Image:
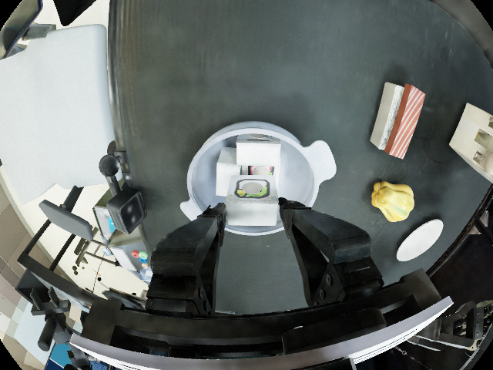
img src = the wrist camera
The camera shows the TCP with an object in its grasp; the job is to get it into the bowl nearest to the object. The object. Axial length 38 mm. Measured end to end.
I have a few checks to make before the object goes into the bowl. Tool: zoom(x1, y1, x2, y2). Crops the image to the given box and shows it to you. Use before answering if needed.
zoom(120, 20, 380, 280)
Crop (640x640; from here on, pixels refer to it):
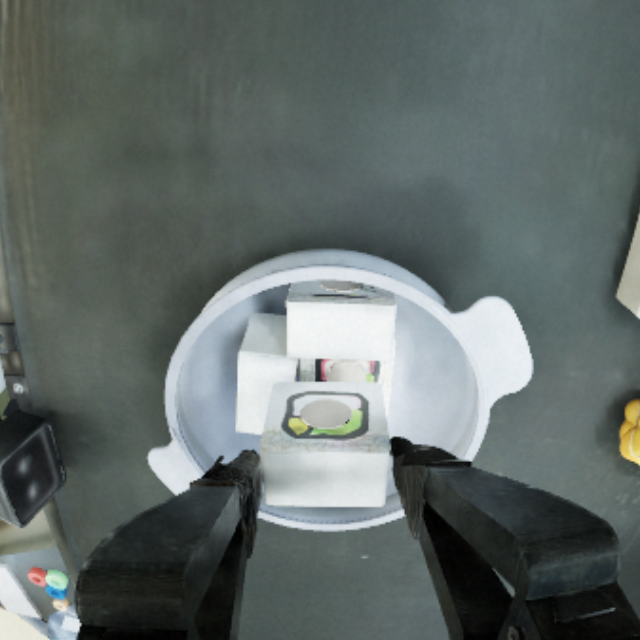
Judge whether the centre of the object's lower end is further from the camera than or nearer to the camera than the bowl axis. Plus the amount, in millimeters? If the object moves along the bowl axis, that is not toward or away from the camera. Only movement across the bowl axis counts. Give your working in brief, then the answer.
Leading end at (327, 408), bowl at (327, 423)
Gap along the axis ≈ 1.6 mm
Pushed straight in, it lands at (327, 405)
Its miss has a component of 18.1 px nearer to the camera
Scale that way ≈ 2.27 px/mm
Offset = 18.1 / 2.27 = 8.0 mm
=> nearer, 8.0 mm
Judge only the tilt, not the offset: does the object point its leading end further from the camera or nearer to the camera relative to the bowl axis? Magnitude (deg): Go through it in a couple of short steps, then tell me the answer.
Leading end at (327, 408)
30 mm back along its center line: (325, 463)
If it were straight, that would be at (326, 464)
The difference has a component of 0.9 px nearer to the camera
At about 2.49 px/mm, that's 0.9 / 2.49 = 0.4 mm
Its back end leans asin(0.4 / 30) = 1° that way, so its leading end points further from the camera
=> further, 1 degree
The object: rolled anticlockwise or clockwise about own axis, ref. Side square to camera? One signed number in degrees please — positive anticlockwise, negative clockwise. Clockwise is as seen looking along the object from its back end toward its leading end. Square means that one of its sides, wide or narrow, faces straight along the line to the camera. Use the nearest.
2
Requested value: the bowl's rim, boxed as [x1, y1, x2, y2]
[176, 279, 478, 525]
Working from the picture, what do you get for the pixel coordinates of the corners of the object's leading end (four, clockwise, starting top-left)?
(273, 381), (381, 382), (378, 432), (276, 431)
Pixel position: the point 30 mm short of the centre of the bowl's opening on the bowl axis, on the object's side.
(326, 480)
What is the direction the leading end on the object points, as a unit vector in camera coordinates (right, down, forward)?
[0.04, -0.56, 0.83]
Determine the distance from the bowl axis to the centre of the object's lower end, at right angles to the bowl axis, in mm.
7.9 mm
